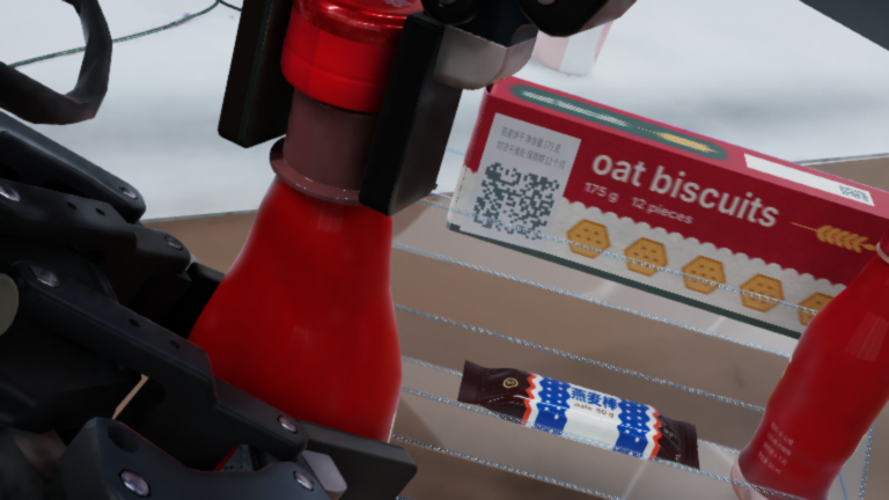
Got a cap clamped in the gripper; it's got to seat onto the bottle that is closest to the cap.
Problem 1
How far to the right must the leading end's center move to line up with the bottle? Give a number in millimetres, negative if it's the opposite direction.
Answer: 1.3
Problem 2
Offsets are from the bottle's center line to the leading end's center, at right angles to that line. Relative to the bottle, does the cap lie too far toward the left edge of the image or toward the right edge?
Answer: It lies too far toward the left edge.
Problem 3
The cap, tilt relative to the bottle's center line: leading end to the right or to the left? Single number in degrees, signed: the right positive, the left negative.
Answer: 0
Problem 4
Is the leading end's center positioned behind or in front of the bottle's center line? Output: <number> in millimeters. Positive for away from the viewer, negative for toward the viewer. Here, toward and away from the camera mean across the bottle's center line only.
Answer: -1.2
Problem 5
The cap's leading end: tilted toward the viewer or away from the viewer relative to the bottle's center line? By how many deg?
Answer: 0°
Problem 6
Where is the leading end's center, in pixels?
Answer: (349, 80)
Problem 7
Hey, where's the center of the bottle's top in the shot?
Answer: (354, 89)
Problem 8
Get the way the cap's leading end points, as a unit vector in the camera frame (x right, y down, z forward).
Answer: [-0.24, 0.83, 0.51]
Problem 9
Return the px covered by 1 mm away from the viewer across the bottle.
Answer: 2.0
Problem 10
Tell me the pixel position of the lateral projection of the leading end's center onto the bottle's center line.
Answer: (356, 79)
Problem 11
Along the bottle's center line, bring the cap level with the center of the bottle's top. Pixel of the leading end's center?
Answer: (347, 90)
